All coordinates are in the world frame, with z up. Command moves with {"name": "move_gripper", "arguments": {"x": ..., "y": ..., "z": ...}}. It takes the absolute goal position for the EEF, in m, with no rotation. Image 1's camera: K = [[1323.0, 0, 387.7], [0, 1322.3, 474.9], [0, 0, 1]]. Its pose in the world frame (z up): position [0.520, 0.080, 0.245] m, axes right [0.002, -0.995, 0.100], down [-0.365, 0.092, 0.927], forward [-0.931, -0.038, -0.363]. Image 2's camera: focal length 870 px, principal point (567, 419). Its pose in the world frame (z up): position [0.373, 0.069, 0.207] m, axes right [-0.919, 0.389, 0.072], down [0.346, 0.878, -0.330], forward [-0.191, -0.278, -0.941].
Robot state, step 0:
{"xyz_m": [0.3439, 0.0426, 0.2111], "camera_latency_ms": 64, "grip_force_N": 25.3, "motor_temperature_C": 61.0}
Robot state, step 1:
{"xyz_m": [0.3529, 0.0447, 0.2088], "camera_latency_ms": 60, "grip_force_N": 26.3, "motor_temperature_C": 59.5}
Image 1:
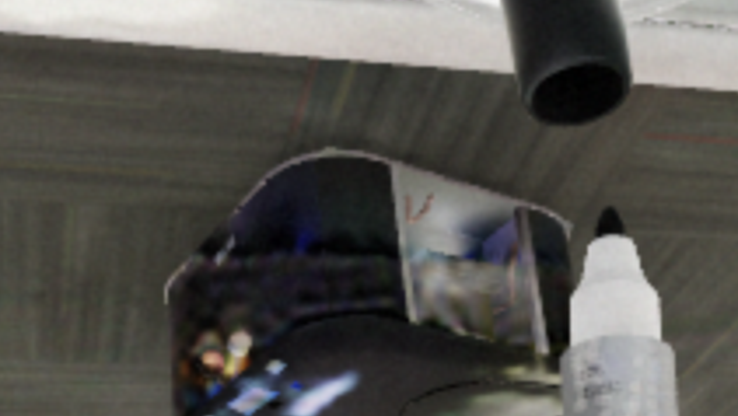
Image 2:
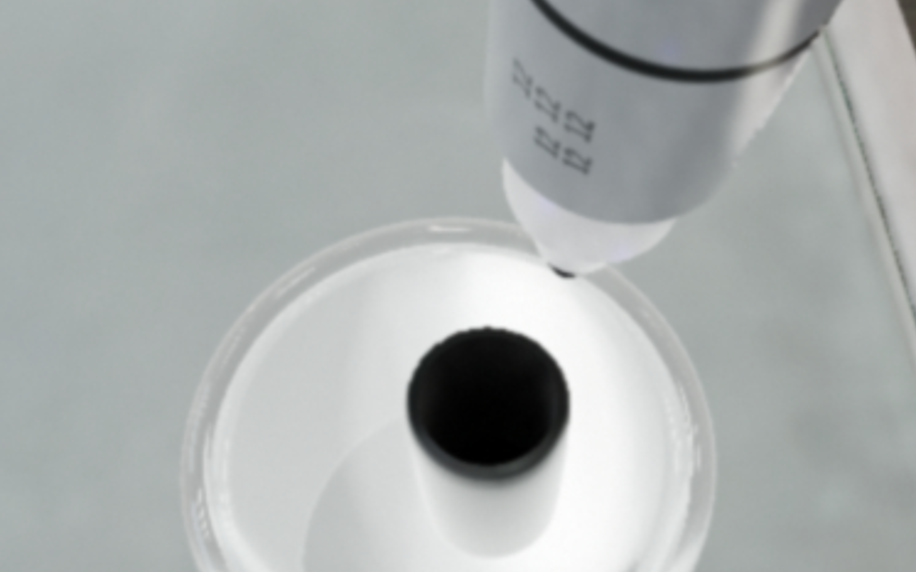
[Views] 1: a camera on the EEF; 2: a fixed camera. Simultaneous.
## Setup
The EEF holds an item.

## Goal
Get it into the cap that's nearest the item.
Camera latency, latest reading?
60 ms
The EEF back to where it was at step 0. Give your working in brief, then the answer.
Now at [0.3529, 0.0447, 0.2088]
Move by [-0.0090, -0.0021, 0.0023]
x: 0.3529 - 0.0090 = 0.3439
y: 0.0447 - 0.0021 = 0.0426
z: 0.2088 + 0.0023 = 0.2111
So: {"name": "move_gripper", "arguments": {"x": 0.3439, "y": 0.0426, "z": 0.2111}}
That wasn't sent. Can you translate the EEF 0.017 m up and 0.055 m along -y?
{"name": "move_gripper", "arguments": {"x": 0.3529, "y": -0.0103, "z": 0.2258}}
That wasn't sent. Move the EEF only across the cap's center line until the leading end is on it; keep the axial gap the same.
{"name": "move_gripper", "arguments": {"x": 0.3614, "y": 0.0483, "z": 0.2088}}
